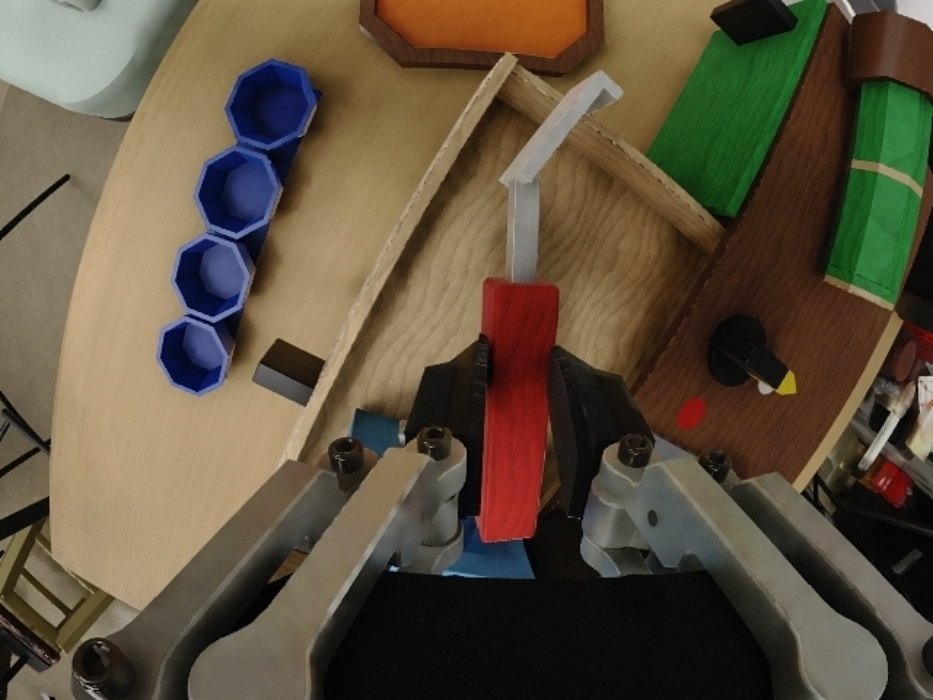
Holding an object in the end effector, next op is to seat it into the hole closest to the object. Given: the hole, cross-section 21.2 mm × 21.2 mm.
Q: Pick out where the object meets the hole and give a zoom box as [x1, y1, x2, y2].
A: [400, 360, 730, 690]
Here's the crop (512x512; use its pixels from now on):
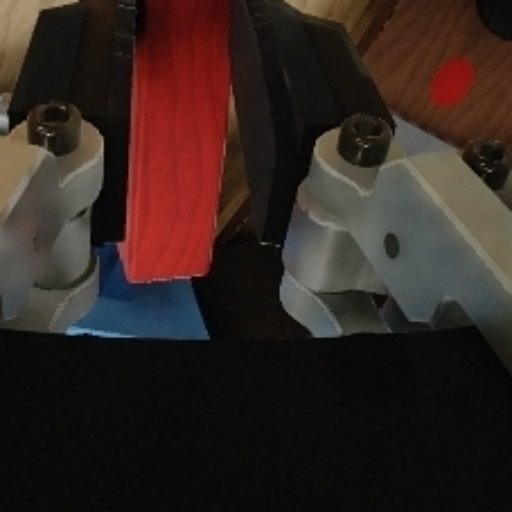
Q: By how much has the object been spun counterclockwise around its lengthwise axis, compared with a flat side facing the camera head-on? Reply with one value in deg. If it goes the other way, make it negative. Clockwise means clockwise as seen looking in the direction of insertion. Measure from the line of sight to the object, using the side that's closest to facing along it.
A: 16.1
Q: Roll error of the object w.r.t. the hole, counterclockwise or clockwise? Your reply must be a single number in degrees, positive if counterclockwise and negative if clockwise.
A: 0.8
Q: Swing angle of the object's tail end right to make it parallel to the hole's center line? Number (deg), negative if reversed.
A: 18.6
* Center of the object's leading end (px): (160, 258)
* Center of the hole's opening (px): (87, 263)
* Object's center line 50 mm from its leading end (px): (177, 46)
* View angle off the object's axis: 51.9 degrees
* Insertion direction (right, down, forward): [-0.36, 0.89, 0.27]
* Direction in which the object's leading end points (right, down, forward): [-0.03, 0.96, 0.27]
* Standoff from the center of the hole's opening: 9.7 mm
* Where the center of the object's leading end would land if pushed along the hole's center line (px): (143, 288)
